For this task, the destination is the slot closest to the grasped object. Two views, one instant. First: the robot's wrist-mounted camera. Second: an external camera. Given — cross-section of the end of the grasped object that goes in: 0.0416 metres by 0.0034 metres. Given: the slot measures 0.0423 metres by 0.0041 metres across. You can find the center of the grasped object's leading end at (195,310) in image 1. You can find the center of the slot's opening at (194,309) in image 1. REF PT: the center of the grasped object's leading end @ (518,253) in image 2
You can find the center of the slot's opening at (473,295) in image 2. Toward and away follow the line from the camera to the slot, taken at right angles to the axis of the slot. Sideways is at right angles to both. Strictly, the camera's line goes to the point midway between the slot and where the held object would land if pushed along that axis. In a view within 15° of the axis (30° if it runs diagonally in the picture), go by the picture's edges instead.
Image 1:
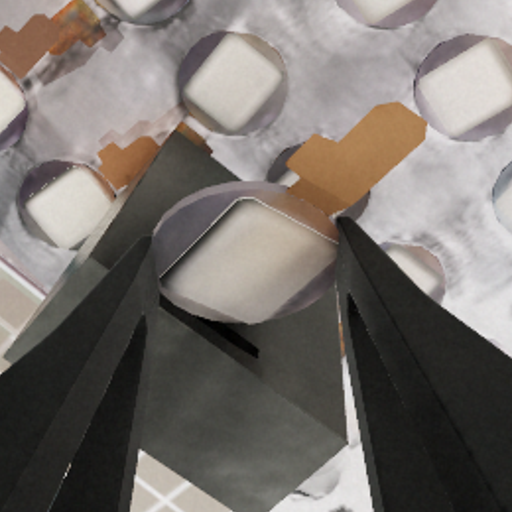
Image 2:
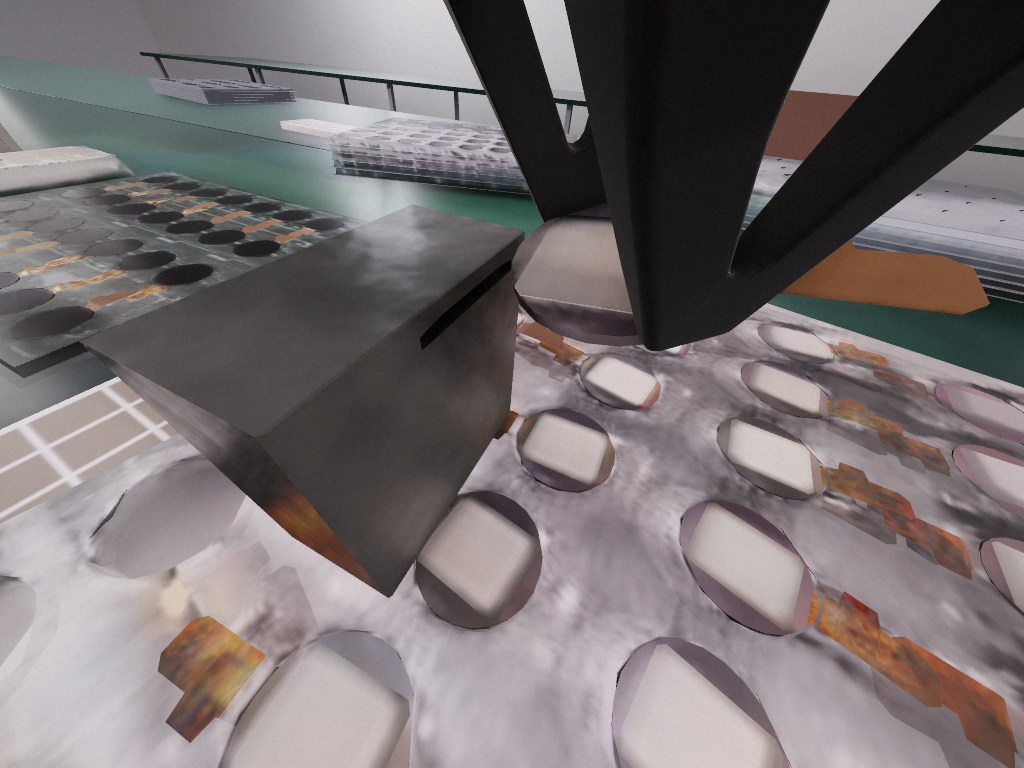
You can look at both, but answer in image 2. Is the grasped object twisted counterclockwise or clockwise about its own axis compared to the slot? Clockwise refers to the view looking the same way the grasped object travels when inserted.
counterclockwise
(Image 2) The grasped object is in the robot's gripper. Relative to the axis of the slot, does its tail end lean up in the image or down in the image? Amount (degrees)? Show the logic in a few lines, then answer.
Leading end at (518,253)
50 mm back along its center line: (801,269)
If it were straight, that would be at (775,318)
The difference has a component of 52.5 px up in the image
At about 6.61 px/mm, that's 52.5 / 6.61 = 7.9 mm
Its tail end leans asin(7.9 / 50) = 9° that way, so its leading end points down in the image
Final answer: 9° up
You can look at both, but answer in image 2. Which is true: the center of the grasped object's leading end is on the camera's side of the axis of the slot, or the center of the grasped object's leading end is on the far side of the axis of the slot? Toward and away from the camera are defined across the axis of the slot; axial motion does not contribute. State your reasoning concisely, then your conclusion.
Image 2: leading end at (518,253), slot at (473,295)
Image 1: leading end at (195,310), slot at (194,309)
Let g be the gap along the axis, d the offset away from image 2's camera, and s the offset downward in image 2
s ≈ -11.6 mm
In image 2 it looks 6.9 mm out along the axis: 0.9 g + 0.44 d + 0.03 s = 6.9
In image 1 it looks 0.3 mm across the axis (right is positive): -0.99 d + 0.16 s = 0.3
Solving: g = 9.1 mm, d = -2.2 mm
Final answer: camera's side
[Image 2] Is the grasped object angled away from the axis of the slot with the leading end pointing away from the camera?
yes
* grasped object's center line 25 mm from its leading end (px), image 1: (258,249)
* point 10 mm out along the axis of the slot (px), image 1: (218,284)
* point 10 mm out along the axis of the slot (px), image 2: (511,307)
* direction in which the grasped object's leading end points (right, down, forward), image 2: [-0.91, -0.20, 0.36]
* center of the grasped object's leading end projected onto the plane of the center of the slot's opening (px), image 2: (481,243)
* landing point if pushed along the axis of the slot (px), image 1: (171,335)
